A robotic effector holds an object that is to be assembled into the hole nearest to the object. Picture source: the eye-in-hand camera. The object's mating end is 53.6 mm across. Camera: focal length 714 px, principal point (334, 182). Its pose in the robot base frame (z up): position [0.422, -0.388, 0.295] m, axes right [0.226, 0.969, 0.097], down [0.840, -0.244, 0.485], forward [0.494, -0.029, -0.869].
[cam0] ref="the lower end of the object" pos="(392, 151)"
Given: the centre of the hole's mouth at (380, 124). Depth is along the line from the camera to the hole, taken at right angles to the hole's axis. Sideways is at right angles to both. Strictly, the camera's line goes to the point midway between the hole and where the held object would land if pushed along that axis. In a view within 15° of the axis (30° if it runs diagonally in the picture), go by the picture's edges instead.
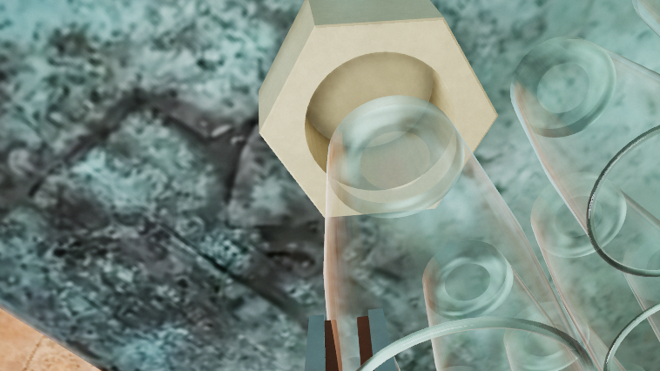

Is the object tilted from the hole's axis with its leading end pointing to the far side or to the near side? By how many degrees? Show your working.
If it were straight, the object would be seen about 29° from end-on
It's seen about 36° from end-on
Its tail end leans 36 - 29 = 7° to the far side, so its leading end points to the near side
Answer: 7° to the near side
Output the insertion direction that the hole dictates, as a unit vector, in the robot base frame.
[0.00, 0.00, -1.00]
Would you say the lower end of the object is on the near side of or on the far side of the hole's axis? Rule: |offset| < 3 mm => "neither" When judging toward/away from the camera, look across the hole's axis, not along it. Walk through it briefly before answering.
Leading end at (392, 151), hole at (380, 124)
Gap along the axis ≈ 33.0 mm
Pushed straight in, it lands at (378, 113)
Its miss has a component of 11.2 px to the near side
Scale that way ≈ 2.32 px/mm
Offset = 11.2 / 2.32 = 4.8 mm
Answer: Near side
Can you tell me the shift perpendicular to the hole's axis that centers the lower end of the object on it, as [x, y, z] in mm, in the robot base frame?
[4.9, -0.1, 0.0]
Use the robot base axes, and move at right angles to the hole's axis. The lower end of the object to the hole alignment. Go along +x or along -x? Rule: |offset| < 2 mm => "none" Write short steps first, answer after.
Move right ≈ -0.7 mm, along [-0.12, 0.99, 0.00]
Move to the far side ≈ 4.8 mm, along [0.99, 0.12, 0.00]
x: -0.7 × -0.12 + 4.8 × 0.99 = 4.8 mm
Answer: +x
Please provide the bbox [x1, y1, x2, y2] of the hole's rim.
[305, 52, 454, 190]
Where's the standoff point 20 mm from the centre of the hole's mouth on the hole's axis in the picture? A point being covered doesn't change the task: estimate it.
(388, 147)
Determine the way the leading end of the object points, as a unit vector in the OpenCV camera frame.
[-0.10, -0.59, 0.80]
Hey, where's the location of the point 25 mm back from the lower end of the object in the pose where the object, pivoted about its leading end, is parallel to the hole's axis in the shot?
(405, 187)
